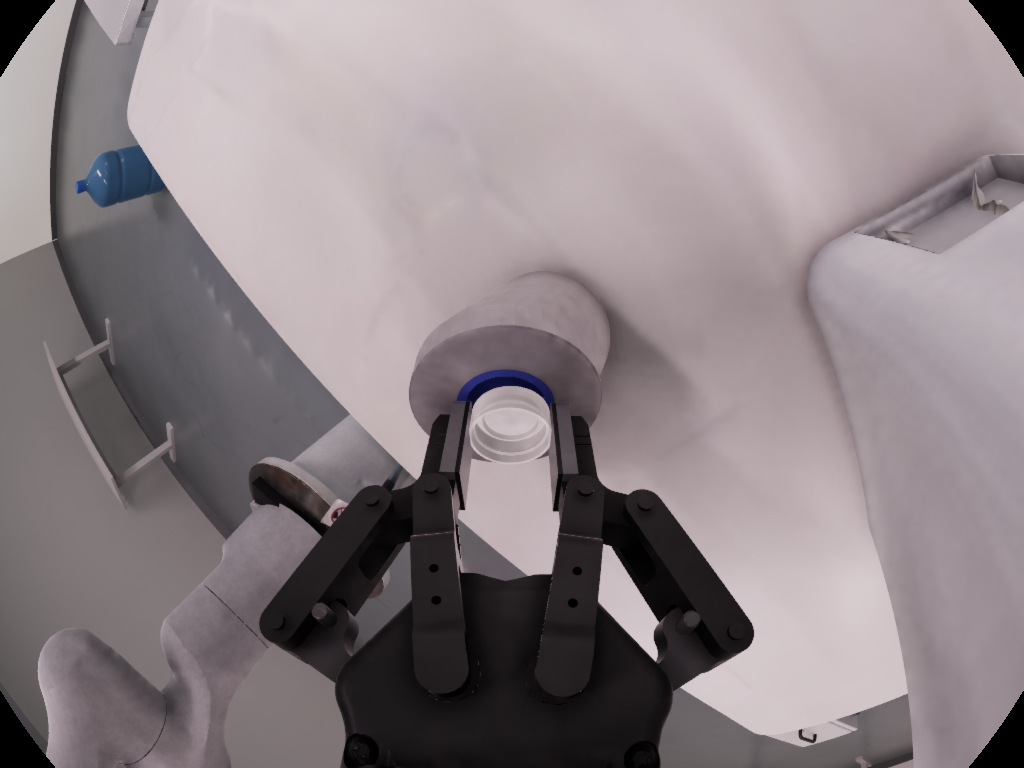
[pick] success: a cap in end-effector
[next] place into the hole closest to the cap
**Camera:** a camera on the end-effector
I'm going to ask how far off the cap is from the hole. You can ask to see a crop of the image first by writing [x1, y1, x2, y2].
[420, 320, 610, 510]
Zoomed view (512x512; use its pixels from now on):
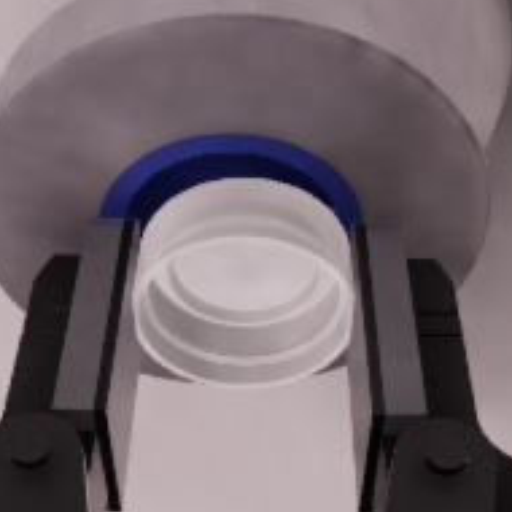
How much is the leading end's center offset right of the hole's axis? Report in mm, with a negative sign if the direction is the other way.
2.2
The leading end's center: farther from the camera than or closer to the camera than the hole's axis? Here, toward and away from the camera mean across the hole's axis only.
Farther
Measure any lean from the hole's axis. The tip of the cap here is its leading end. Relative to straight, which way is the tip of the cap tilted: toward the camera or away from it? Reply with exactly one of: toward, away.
away
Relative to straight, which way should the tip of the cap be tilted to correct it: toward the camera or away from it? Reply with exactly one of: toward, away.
toward
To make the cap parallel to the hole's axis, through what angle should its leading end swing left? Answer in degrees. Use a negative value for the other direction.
1
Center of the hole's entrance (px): (230, 233)
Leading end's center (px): (244, 254)
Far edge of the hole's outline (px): (231, 303)
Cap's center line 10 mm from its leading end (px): (244, 303)
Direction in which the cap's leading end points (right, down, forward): [0.01, -0.65, 0.76]
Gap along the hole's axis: 2.4 mm
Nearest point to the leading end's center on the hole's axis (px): (230, 245)
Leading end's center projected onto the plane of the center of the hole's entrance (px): (244, 242)
